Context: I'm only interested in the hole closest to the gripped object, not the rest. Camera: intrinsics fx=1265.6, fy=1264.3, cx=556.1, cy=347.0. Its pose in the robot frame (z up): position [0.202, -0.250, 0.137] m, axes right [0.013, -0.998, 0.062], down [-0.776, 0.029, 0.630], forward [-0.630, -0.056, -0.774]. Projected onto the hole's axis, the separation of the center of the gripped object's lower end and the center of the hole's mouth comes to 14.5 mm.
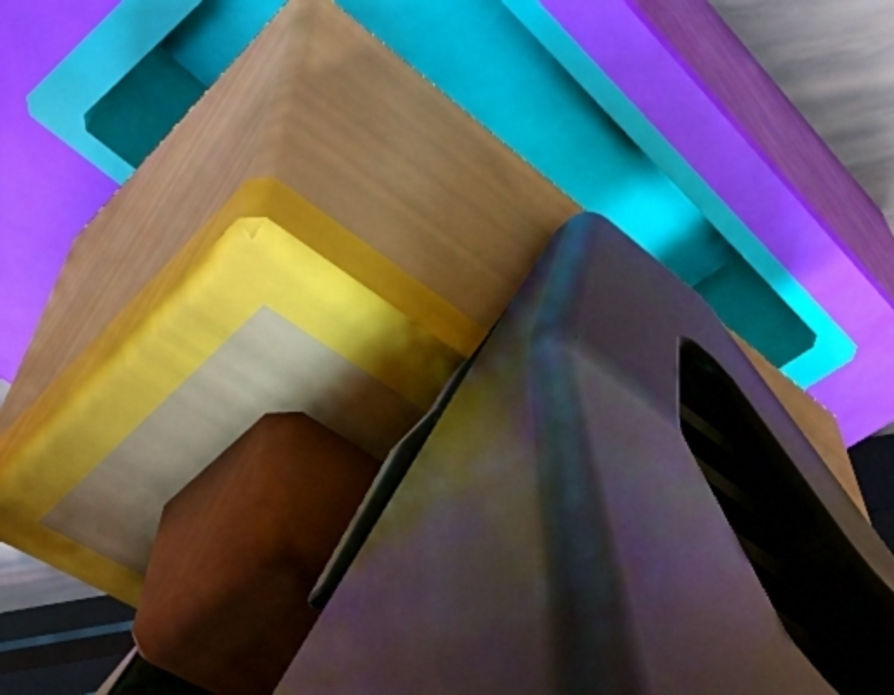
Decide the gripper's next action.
Twist the gripped object 5° clockwise, as seen from its tail end. Then push it straight in.
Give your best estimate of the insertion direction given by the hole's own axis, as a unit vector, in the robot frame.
[0.00, 0.00, -1.00]
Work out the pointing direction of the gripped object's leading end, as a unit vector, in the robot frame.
[0.00, -0.01, -1.00]
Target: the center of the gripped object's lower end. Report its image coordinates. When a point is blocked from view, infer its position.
(483, 334)
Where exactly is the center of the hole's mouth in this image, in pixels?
(481, 241)
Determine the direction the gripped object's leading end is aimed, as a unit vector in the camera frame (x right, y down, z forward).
[-0.05, -0.63, 0.78]
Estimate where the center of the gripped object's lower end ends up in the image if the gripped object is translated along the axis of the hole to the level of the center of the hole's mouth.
(481, 242)
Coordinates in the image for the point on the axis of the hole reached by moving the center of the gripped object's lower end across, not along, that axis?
(484, 333)
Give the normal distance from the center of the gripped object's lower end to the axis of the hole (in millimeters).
0.1 mm
